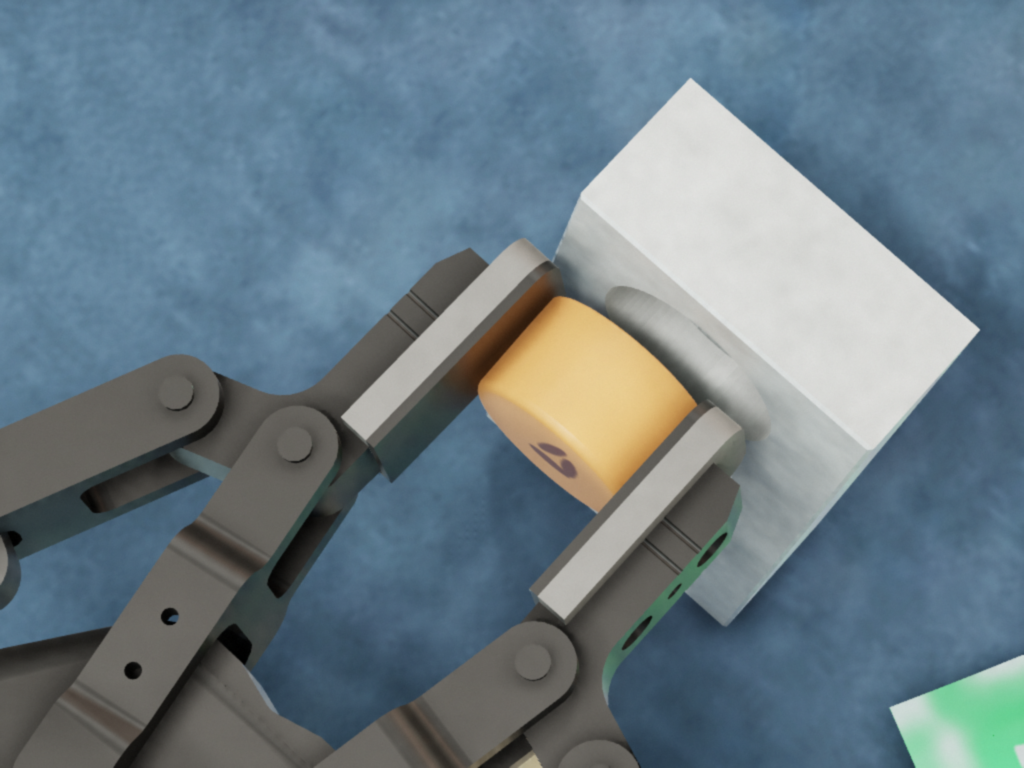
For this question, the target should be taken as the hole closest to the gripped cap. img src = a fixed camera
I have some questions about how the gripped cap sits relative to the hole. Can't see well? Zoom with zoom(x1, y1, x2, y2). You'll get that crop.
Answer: zoom(420, 140, 850, 570)
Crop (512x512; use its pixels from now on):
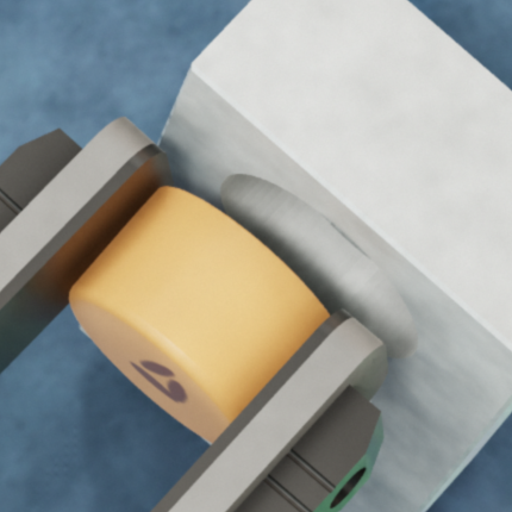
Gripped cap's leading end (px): [250, 269]
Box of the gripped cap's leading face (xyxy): [157, 184, 345, 353]
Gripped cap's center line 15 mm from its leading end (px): [171, 359]
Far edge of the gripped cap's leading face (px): [232, 289]
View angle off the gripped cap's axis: 77.0°
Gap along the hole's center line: 6 mm
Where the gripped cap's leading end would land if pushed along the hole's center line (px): [284, 233]
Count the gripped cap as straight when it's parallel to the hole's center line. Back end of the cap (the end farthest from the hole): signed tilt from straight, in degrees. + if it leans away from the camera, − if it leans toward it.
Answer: 5.2°
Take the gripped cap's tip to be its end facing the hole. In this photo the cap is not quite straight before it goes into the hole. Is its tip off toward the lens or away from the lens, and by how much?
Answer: Toward the lens, 5.2°
